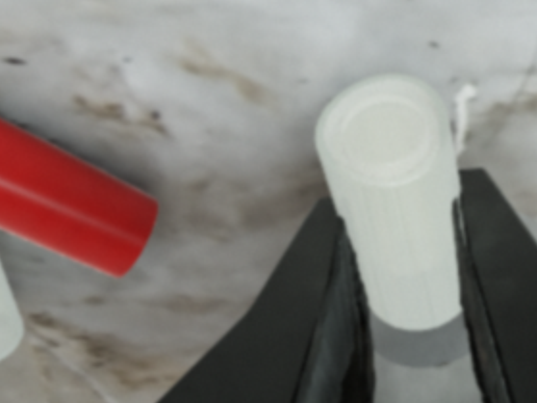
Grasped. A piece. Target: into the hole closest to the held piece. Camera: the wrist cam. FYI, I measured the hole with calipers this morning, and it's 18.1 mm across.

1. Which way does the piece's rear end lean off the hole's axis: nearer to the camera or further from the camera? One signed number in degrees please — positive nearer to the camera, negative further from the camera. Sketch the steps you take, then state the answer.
Leading end at (418, 279)
30 mm back along its center line: (390, 159)
If it were straight, that would be at (378, 107)
The difference has a component of 45.9 px nearer to the camera
At about 5.66 px/mm, that's 45.9 / 5.66 = 8.1 mm
Its rear end leans asin(8.1 / 30) = 16° that way, so its leading end points further from the camera
Final answer: 16
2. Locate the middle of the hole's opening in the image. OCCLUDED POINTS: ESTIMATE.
(429, 315)
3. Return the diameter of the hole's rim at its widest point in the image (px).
132
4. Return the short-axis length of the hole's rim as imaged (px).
99
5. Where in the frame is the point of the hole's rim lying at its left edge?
(364, 330)
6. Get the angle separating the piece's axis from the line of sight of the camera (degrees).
27
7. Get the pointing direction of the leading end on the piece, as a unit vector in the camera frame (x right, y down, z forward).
[0.07, 0.50, 0.86]
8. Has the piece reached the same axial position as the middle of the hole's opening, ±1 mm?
no
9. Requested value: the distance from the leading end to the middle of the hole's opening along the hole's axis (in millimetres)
7.6
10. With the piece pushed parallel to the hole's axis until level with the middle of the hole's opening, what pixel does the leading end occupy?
(427, 316)
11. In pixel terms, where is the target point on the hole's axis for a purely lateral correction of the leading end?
(420, 278)
